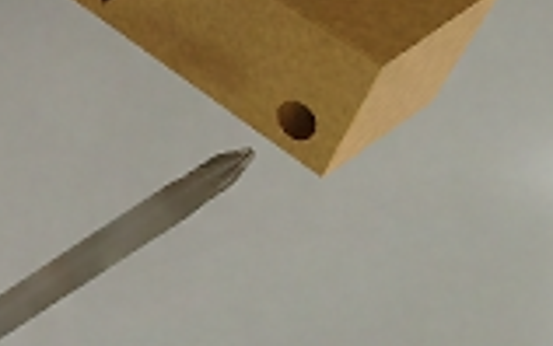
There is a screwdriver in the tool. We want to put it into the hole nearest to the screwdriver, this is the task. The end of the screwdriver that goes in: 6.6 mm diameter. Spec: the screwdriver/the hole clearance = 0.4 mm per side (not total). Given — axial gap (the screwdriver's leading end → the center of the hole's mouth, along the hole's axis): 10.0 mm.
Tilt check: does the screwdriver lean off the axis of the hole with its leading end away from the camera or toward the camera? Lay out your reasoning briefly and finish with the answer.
Leading end at (252, 151)
30 mm back along its center line: (90, 257)
If it were straight, that would be at (110, 249)
The difference has a component of 27.0 px away from the camera
At about 3.34 px/mm, that's 27.0 / 3.34 = 8.1 mm
Its rear end leans asin(8.1 / 30) = 16° that way, so its leading end points toward the camera
Answer: Toward
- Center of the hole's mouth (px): (296, 120)
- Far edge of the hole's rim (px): (282, 130)
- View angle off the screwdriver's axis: 68°
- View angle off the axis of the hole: 51°
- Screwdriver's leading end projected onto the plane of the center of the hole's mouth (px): (299, 119)
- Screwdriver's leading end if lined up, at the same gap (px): (249, 152)
